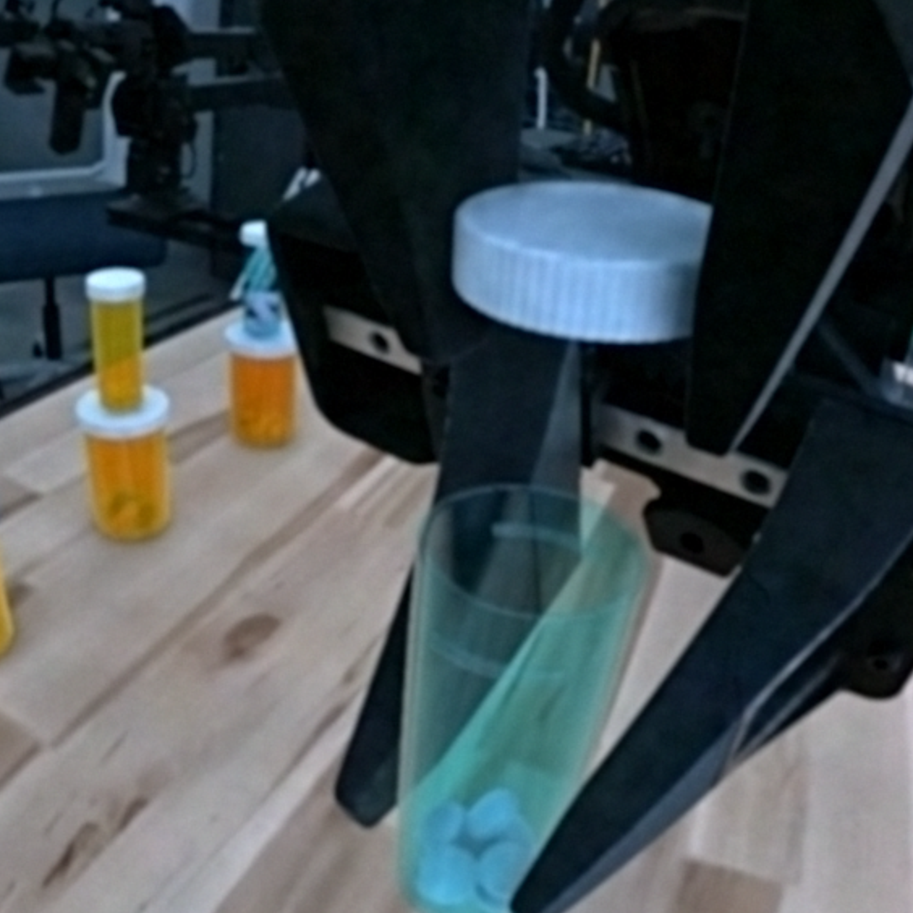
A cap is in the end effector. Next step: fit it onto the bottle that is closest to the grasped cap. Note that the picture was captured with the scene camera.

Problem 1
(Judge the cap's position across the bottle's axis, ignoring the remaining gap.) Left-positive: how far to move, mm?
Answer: 1.3 mm

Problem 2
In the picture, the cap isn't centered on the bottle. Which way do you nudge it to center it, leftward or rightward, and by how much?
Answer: Leftward, 1.3 mm

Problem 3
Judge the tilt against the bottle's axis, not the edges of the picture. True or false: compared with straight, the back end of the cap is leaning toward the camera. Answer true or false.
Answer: true

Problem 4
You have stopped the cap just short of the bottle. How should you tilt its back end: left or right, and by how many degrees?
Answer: Right, 5°

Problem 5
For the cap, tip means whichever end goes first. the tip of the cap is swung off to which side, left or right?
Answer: right

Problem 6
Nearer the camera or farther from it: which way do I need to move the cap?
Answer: Nearer the camera.

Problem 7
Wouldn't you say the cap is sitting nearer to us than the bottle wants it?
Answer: No
